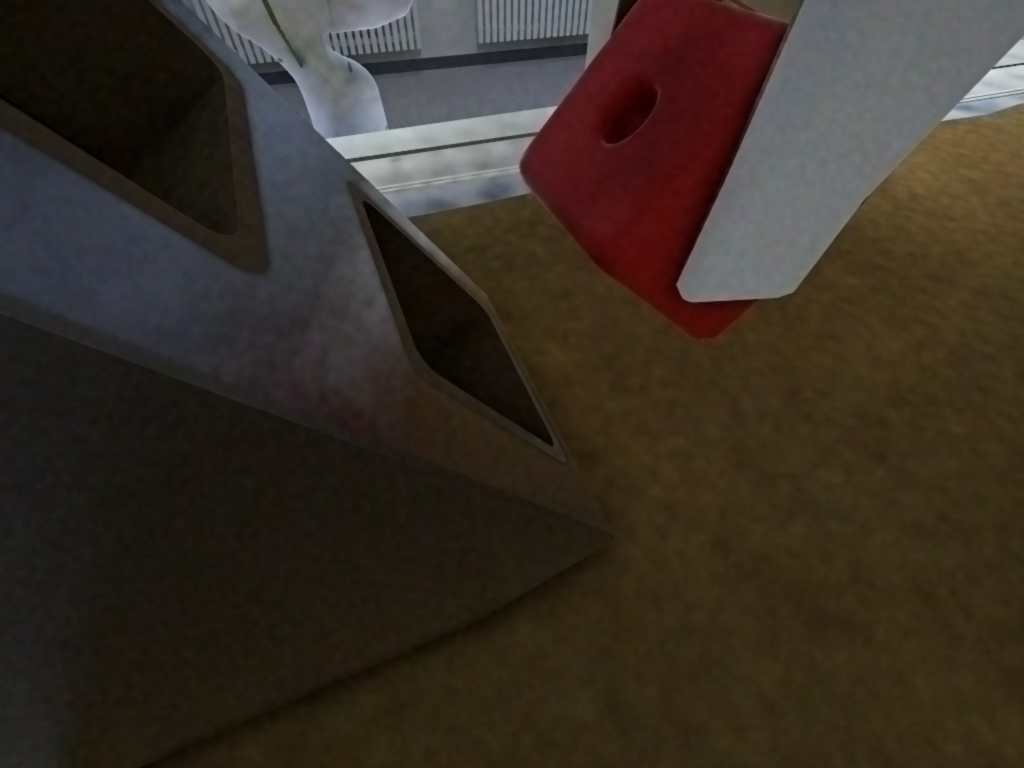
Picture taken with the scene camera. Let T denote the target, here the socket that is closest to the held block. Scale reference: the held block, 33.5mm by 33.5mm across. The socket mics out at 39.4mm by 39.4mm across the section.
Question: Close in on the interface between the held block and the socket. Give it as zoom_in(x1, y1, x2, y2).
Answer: zoom_in(280, 0, 890, 610)
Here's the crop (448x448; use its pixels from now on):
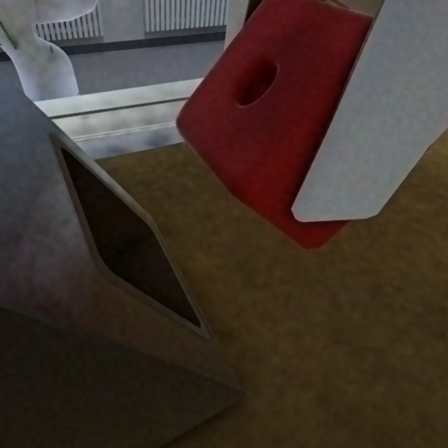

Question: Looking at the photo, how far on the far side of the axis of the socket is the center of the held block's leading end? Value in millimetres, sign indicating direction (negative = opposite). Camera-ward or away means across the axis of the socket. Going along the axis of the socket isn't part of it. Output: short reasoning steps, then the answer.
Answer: Leading end at (240, 191), socket at (134, 241)
Gap along the axis ≈ 26.4 mm
Pushed straight in, it lands at (151, 257)
Its miss has a component of 4.0 px farther from the camera
Scale that way ≈ 0.95 px/mm
Offset = 4.0 / 0.95 = 4.2 mm
Answer: 4.2

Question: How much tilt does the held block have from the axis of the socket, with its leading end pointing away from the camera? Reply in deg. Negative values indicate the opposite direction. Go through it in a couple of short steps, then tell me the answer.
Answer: If it were straight, the held block would be seen about 94° from end-on
It's seen about 86° from end-on
Its rear end leans 94 - 86 = 8° closer to the camera, so its leading end points farther from the camera
Answer: 8

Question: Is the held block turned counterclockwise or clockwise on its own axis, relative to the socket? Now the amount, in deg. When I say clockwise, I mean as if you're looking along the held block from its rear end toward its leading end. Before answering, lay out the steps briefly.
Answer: Across its leading end, its midline runs from (194, 155) to (275, 219)
Matched to the socket, that would run from (197, 158) to (272, 215)
So it's rolled about 5° clockwise
Answer: 5° clockwise

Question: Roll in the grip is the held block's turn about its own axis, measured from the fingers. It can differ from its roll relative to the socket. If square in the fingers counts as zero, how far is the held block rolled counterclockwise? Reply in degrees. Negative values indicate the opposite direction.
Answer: 3

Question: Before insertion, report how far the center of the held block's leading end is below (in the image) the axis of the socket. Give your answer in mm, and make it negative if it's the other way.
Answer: 5.5

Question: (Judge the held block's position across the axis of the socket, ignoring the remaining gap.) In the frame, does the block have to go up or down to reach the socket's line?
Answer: It has to go up in the frame.

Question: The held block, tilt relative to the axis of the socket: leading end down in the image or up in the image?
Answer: Down

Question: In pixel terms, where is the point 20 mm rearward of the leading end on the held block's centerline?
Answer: (306, 118)

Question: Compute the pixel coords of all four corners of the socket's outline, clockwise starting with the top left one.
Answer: (57, 141), (151, 227), (204, 331), (104, 267)

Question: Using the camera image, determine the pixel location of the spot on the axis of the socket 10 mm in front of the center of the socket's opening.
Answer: (168, 215)

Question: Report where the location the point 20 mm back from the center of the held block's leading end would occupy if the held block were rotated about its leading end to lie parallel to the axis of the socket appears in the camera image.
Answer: (316, 134)

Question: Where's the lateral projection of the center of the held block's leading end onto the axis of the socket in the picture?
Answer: (227, 170)

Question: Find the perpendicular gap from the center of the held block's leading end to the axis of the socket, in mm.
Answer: 6.9
